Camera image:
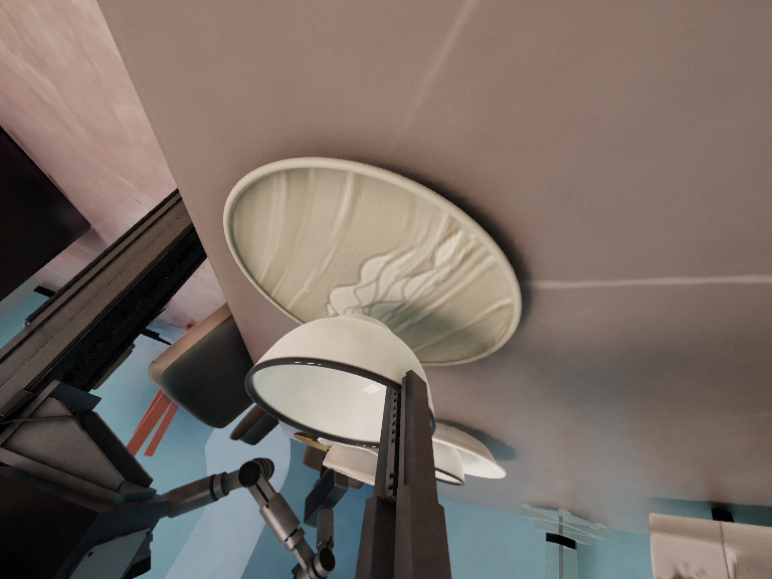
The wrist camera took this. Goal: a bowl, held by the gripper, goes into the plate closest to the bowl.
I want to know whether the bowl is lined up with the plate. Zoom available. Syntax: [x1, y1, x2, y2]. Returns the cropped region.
[70, 109, 540, 579]
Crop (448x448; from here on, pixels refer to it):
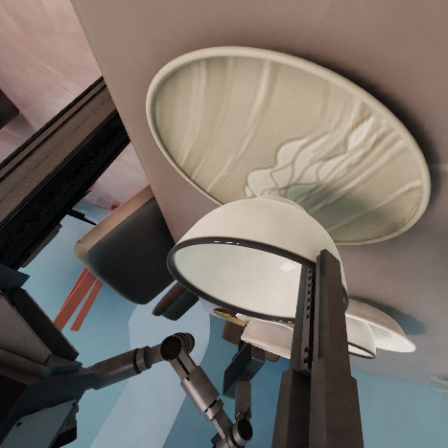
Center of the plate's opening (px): (278, 179)
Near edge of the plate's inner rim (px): (317, 76)
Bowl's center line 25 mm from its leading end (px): (269, 243)
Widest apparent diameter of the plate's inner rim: 290 px
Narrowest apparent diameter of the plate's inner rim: 159 px
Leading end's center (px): (278, 214)
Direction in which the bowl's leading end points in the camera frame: [0.18, -0.72, 0.67]
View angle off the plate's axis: 60°
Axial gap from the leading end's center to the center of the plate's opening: 16 mm

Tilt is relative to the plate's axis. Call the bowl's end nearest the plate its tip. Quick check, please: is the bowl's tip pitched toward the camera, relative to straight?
No

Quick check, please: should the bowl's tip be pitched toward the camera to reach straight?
Yes
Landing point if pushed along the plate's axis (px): (284, 197)
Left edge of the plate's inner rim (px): (152, 126)

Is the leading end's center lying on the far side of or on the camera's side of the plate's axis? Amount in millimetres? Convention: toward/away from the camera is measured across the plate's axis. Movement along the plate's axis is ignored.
22 mm to the far side
